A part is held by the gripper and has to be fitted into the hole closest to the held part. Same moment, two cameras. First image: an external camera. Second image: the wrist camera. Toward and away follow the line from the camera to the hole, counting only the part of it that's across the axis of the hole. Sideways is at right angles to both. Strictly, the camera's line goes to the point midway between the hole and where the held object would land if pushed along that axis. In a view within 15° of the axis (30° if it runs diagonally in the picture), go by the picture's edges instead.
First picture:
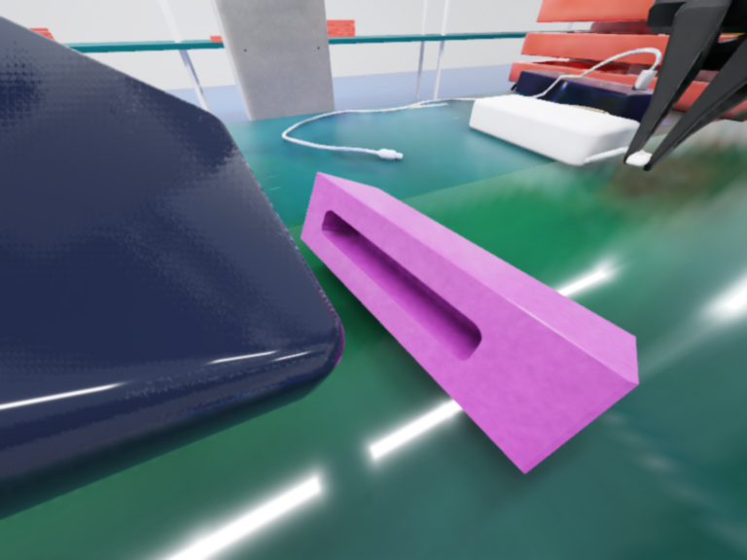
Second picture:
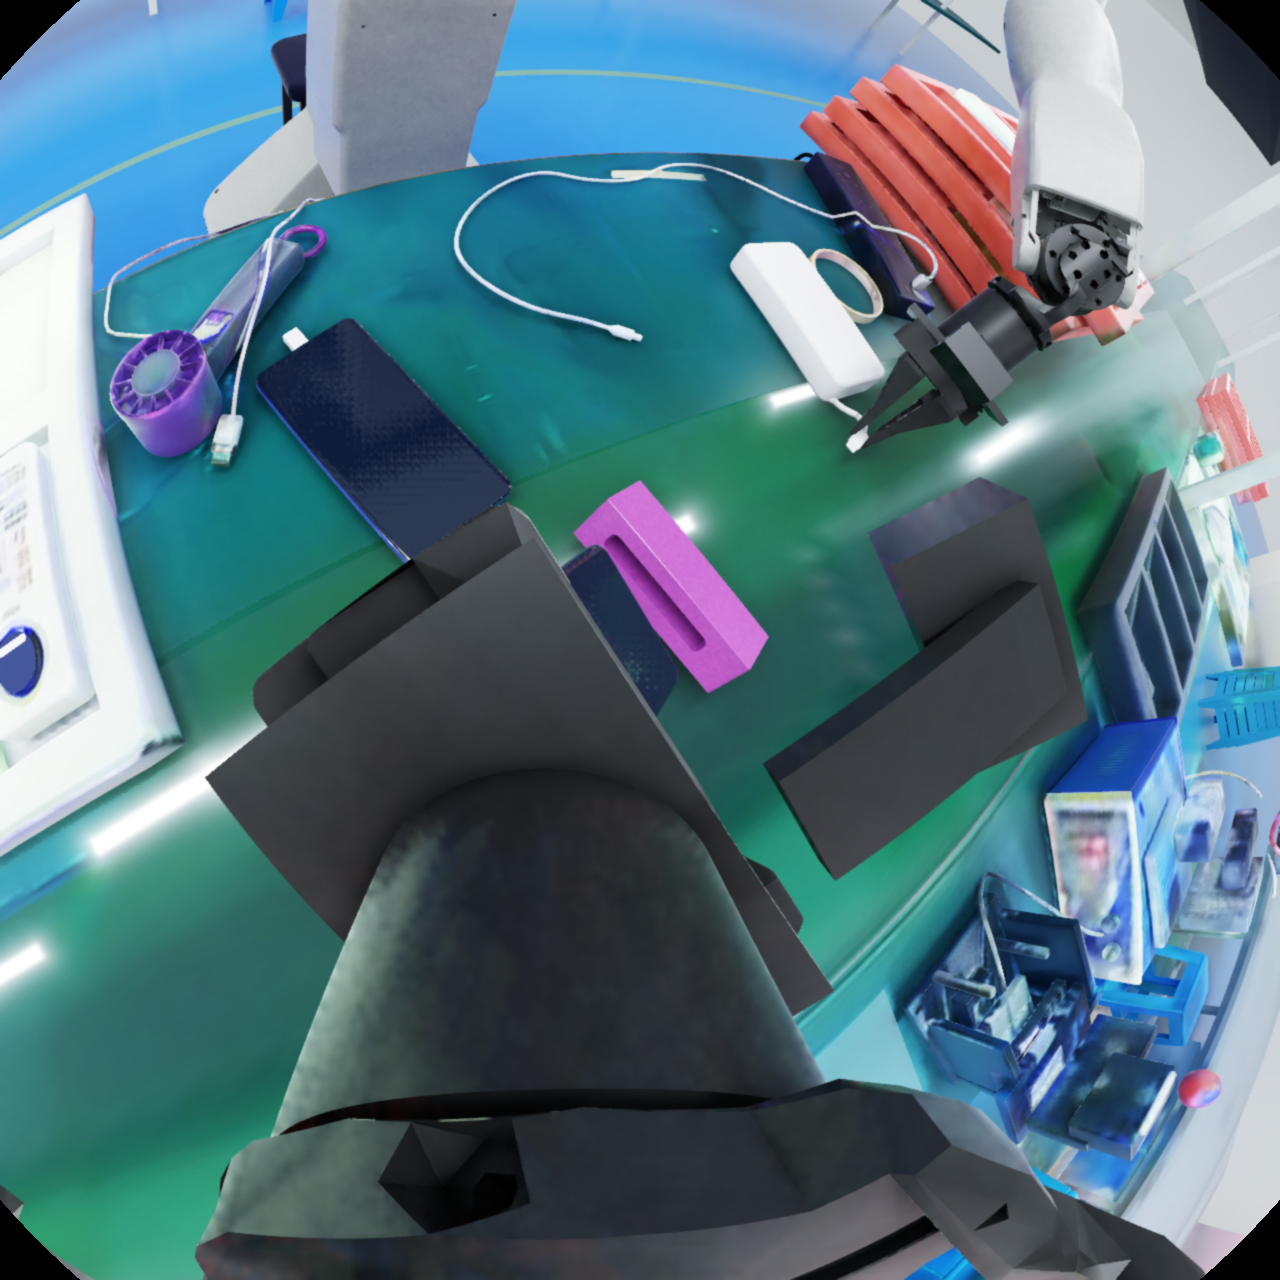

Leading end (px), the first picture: (263, 211)
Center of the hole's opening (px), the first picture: (380, 268)
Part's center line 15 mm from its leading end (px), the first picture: (168, 190)
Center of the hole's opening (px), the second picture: (655, 593)
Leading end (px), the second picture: (636, 612)
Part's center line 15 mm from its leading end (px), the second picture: (623, 626)
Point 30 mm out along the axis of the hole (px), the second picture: (628, 619)
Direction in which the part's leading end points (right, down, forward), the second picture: [0.35, -0.44, 0.83]
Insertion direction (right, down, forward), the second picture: [0.44, -0.47, 0.76]
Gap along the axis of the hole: 0.0396 m
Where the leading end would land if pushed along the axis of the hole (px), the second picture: (671, 577)
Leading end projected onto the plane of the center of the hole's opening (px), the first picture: (394, 227)
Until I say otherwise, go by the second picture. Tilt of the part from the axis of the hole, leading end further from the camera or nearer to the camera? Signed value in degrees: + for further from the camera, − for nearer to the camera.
+6
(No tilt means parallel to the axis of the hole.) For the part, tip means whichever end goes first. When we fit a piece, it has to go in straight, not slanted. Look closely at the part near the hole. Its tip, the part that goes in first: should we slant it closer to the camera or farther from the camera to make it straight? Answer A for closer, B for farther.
A
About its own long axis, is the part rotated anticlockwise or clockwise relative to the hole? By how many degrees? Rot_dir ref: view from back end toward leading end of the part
12 degrees clockwise
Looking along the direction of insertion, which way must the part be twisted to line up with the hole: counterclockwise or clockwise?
counterclockwise
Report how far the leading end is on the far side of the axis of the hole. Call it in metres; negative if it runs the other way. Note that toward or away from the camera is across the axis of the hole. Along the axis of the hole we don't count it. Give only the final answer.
-0.0141
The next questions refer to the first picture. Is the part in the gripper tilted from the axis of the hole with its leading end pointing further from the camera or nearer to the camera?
Further
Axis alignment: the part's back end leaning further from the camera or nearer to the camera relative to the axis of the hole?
Nearer
